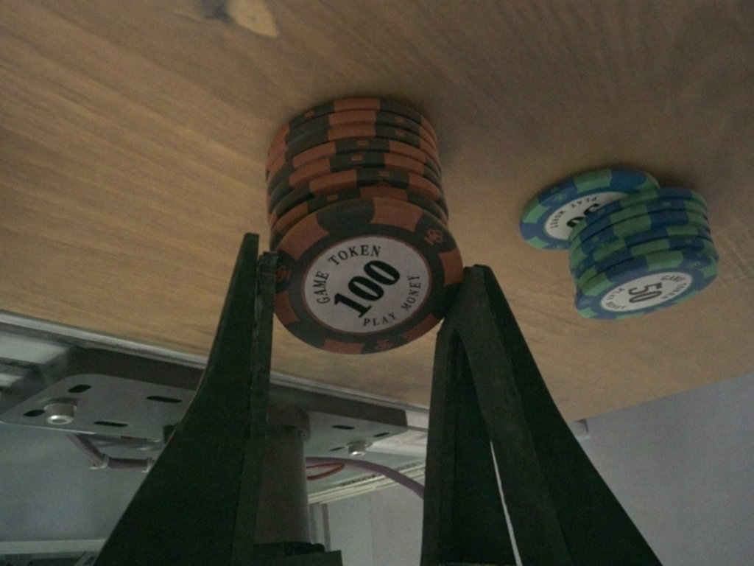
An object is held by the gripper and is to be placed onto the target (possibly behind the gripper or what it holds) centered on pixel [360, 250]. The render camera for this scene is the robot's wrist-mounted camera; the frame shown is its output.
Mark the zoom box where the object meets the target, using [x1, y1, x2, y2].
[180, 40, 530, 390]
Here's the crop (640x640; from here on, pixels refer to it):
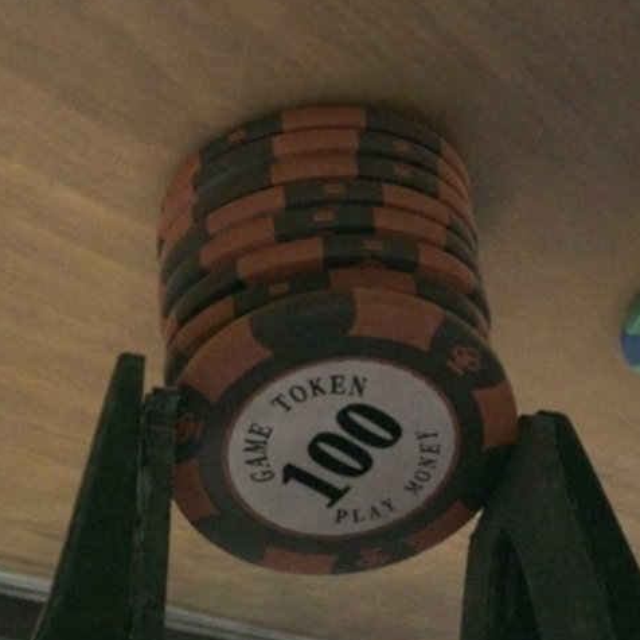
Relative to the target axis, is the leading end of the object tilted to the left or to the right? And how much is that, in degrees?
2° left
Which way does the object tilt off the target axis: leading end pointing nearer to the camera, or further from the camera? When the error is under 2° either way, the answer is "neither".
Further
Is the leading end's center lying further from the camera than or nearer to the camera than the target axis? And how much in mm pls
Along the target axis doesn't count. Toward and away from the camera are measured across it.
6 mm nearer
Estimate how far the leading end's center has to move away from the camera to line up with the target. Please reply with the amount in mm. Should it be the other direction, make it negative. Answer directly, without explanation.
6
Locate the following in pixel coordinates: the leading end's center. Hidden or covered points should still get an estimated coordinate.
[339, 434]
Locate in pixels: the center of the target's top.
[330, 384]
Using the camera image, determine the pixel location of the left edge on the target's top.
[165, 405]
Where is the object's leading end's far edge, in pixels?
[357, 556]
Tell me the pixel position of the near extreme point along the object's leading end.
[317, 287]
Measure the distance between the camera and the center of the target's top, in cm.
14.6 cm
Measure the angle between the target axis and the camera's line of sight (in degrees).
62
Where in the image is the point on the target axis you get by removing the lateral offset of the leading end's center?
[339, 459]
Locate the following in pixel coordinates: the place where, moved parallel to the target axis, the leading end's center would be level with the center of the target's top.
[329, 357]
